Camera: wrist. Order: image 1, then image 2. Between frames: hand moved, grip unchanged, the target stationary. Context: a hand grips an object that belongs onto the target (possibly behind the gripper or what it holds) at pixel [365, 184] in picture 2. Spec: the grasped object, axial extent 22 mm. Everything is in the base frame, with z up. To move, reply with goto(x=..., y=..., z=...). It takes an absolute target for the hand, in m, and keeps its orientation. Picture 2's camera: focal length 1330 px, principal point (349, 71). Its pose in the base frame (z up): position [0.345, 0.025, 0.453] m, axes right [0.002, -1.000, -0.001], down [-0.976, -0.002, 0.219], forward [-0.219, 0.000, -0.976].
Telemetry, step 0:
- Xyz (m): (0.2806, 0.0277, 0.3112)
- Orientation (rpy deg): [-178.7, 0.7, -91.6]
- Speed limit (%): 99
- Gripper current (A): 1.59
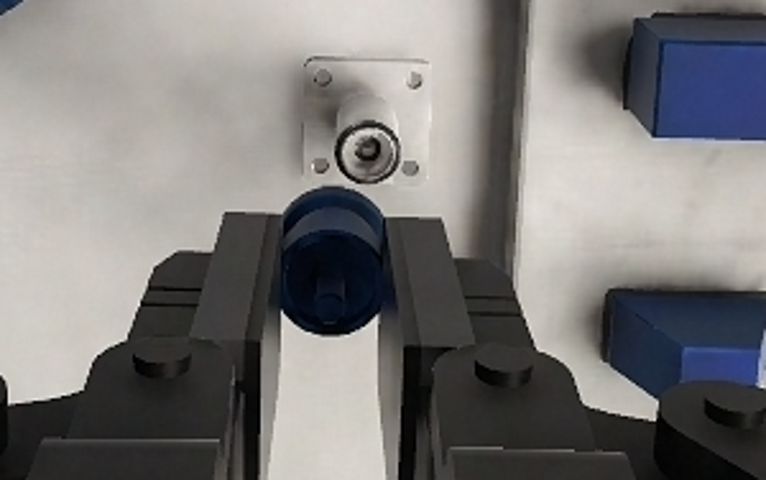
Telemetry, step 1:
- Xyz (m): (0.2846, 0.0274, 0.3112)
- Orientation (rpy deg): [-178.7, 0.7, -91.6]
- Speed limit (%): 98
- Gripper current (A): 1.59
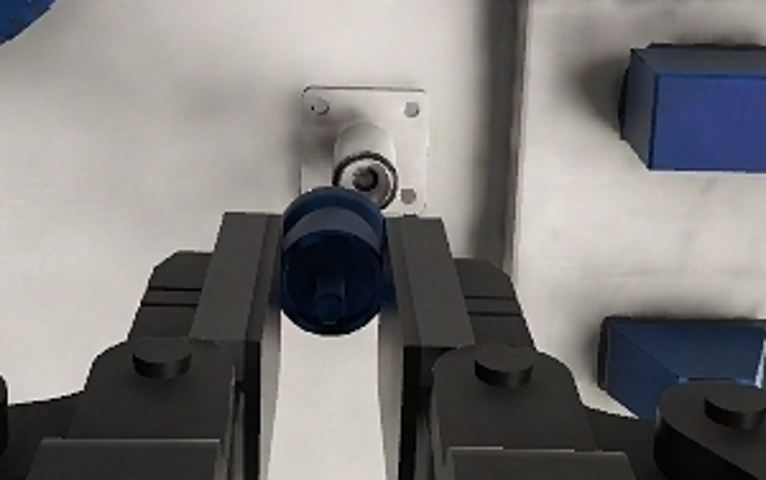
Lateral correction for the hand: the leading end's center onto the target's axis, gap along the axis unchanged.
goto(x=0.2913, y=0.0233, z=0.3112)

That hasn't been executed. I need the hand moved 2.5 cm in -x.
goto(x=0.2596, y=0.0274, z=0.3112)

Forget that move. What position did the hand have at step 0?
(0.2806, 0.0277, 0.3112)
